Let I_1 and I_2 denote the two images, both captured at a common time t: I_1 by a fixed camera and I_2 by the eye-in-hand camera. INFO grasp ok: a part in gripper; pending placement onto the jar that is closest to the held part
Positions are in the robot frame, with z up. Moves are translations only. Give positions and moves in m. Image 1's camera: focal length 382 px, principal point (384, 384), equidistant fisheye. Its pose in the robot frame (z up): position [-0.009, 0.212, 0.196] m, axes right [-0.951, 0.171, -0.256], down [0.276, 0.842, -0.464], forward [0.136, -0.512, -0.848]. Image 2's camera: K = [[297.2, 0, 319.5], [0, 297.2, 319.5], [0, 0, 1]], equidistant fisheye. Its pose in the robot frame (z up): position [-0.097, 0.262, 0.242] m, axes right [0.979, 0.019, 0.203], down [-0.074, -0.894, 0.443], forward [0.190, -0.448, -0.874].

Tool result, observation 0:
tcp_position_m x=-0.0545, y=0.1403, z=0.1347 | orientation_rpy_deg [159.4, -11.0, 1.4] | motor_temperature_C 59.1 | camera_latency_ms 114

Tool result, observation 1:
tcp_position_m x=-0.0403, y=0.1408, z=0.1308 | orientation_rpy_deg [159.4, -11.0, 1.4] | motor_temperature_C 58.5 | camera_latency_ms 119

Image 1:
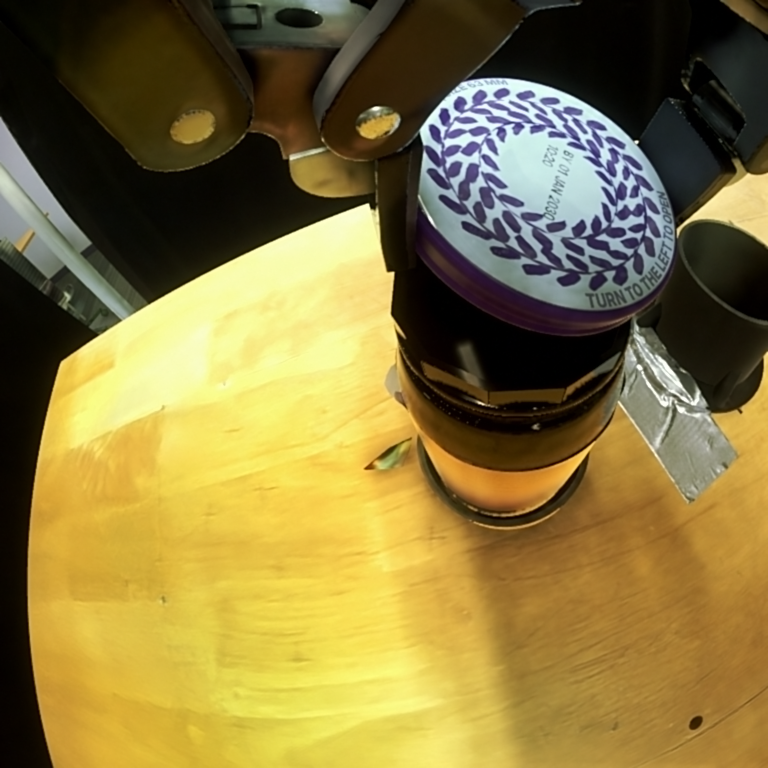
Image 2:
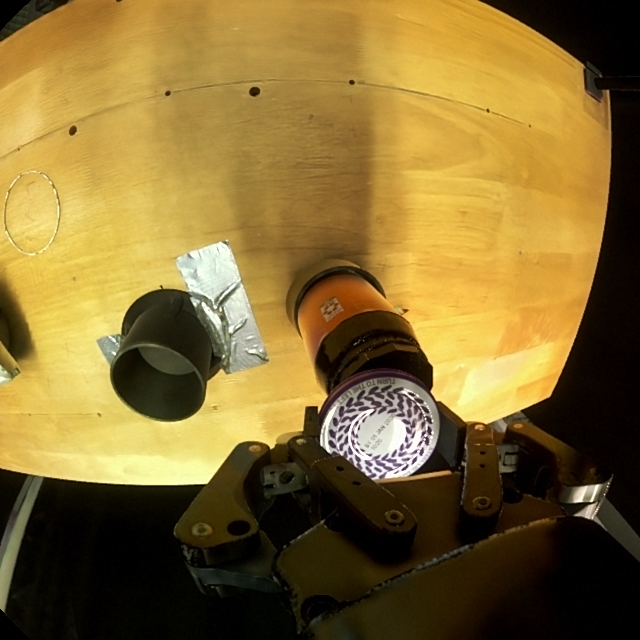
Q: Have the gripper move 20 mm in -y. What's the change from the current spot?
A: x=0.0000, y=-0.0200, z=0.0000
